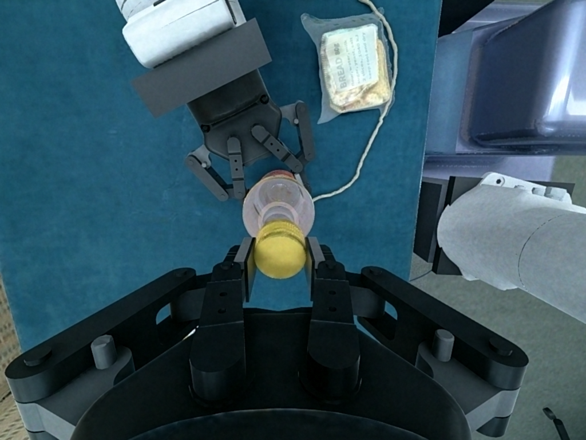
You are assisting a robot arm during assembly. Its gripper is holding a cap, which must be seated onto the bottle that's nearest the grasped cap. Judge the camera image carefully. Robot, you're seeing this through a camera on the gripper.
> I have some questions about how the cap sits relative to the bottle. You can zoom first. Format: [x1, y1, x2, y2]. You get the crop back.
[240, 200, 340, 300]
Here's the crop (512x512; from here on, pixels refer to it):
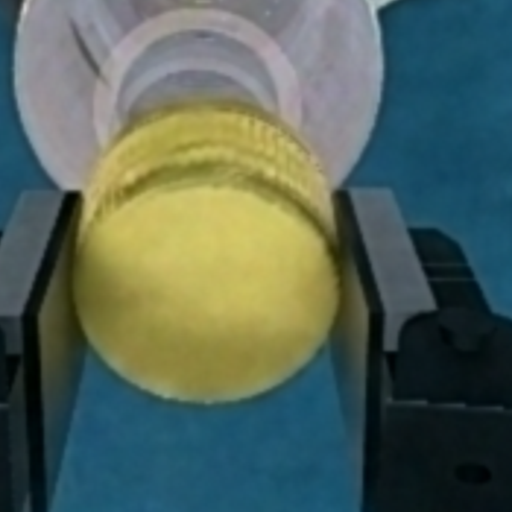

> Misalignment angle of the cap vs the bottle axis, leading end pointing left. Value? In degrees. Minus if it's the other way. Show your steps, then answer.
Leading end at [208, 211]
20 mm back along its center line: [207, 293]
If it were straight, that would be at [205, 268]
The difference has a component of 3.4 px right
At about 9.14 px/mm, that's 3.4 / 9.14 = 0.4 mm
Its back end leans asin(0.4 / 20) = 1° that way, so its leading end points left
Final answer: 1

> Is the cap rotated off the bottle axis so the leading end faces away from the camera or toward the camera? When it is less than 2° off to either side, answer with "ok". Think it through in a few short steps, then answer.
If it were straight, the cap would be seen about 18° from end-on
It's seen about 26° from end-on
Its back end leans 26 - 18 = 8° away from the camera, so its leading end points toward the camera
Final answer: toward

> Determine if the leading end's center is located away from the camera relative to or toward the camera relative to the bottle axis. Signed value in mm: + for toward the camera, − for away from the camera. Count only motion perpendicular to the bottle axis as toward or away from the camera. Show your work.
Leading end at [208, 211], bottle at [196, 144]
Gap along the axis ≈ 24.8 mm
Pushed straight on, it lands at [210, 157]
Its miss has a component of 12.3 px away from the camera
Scale that way ≈ 6.8 px/mm
Offset = 12.3 / 6.8 = 1.8 mm
Final answer: -1.8

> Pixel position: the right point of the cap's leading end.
[330, 217]

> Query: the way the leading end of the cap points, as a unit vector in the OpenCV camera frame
[-0.04, -0.37, 0.93]

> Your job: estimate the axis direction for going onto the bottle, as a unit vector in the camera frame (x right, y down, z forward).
[-0.03, -0.23, 0.97]

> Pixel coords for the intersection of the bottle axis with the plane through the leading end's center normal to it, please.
[192, 197]
